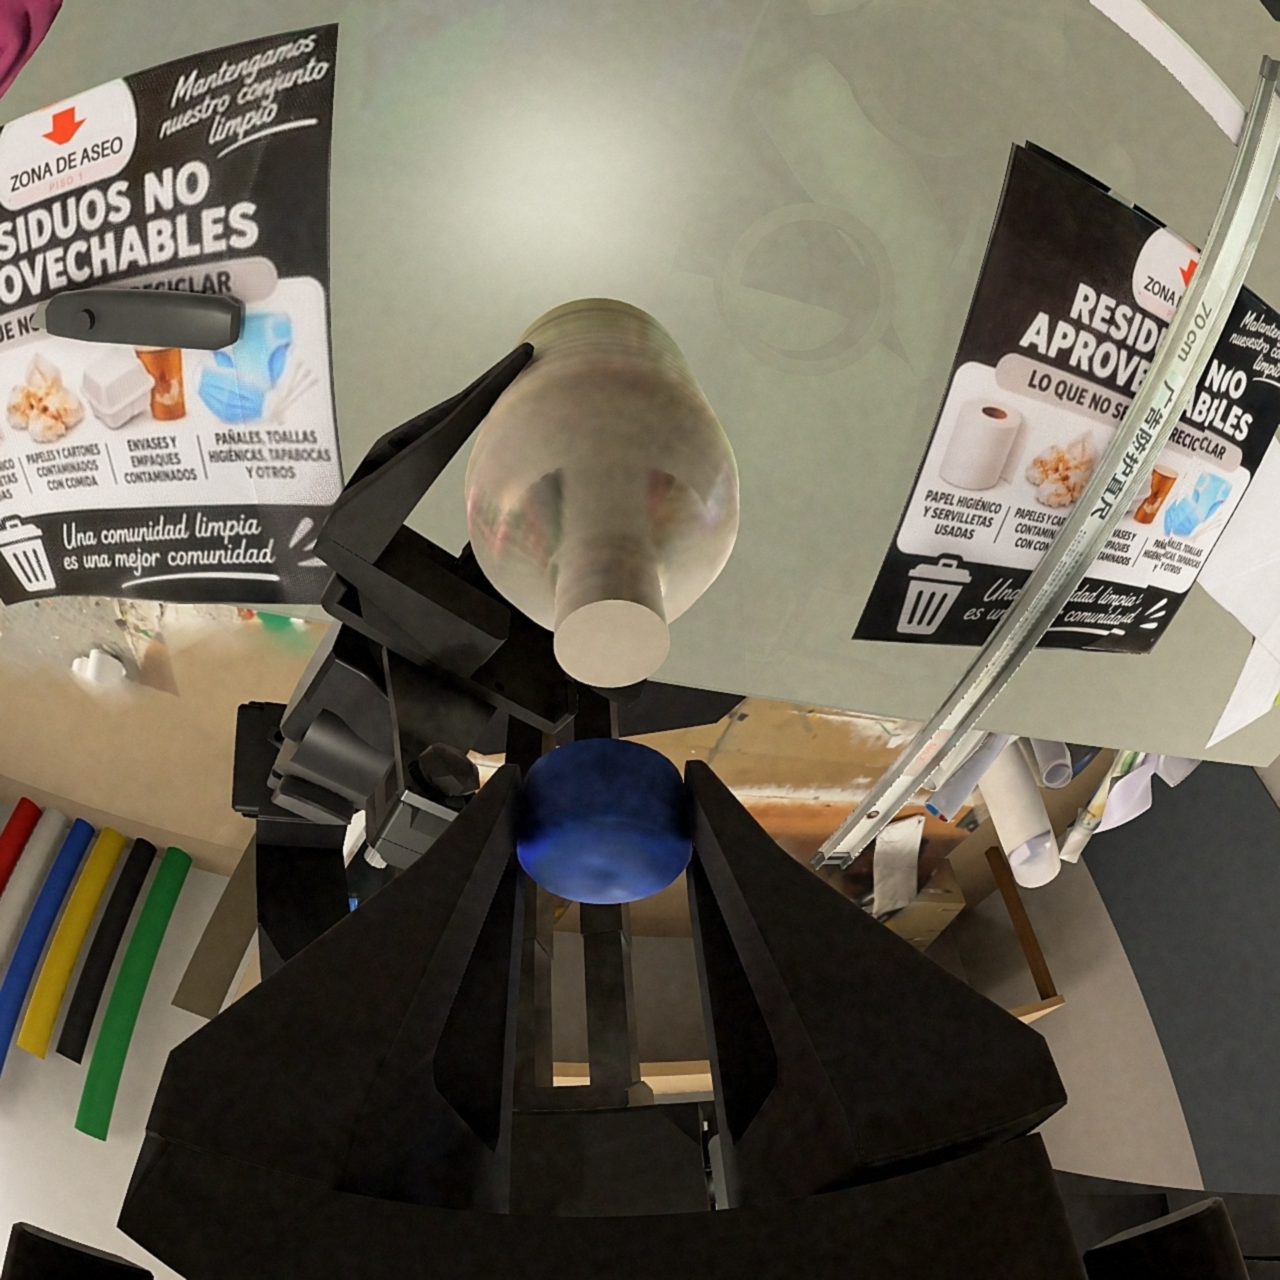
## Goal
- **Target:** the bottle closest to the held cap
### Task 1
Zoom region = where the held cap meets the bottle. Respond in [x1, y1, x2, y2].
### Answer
[410, 550, 820, 960]
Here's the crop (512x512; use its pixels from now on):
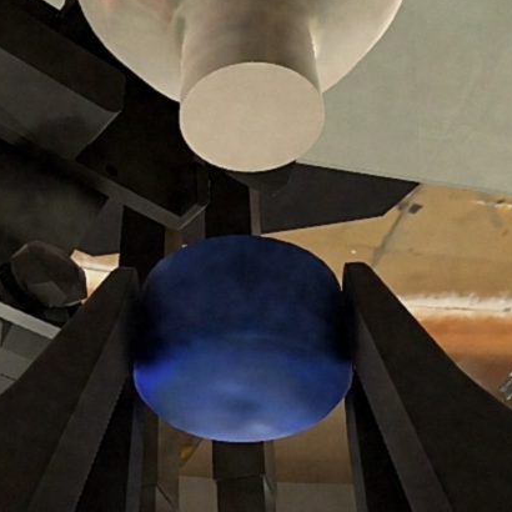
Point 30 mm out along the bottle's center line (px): [262, 263]
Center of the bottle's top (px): [252, 120]
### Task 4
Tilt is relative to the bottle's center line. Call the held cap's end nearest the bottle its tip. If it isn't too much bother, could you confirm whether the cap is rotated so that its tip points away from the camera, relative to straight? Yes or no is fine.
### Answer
Yes
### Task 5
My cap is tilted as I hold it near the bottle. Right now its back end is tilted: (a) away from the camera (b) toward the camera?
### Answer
b
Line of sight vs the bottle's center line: 42°
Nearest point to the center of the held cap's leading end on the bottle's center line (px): [263, 282]
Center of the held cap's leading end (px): [241, 304]
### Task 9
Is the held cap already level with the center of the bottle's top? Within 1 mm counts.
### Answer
No
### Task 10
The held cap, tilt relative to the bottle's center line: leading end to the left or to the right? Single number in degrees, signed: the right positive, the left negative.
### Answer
1
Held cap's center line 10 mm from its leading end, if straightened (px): [244, 365]
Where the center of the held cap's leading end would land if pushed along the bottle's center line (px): [234, 143]
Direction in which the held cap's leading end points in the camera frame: [-0.05, -0.59, 0.81]
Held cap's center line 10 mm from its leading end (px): [242, 362]
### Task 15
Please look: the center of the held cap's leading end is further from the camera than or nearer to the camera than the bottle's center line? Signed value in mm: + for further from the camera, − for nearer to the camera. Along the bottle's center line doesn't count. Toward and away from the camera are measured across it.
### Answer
5
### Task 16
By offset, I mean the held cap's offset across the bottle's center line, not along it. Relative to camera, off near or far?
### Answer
Far
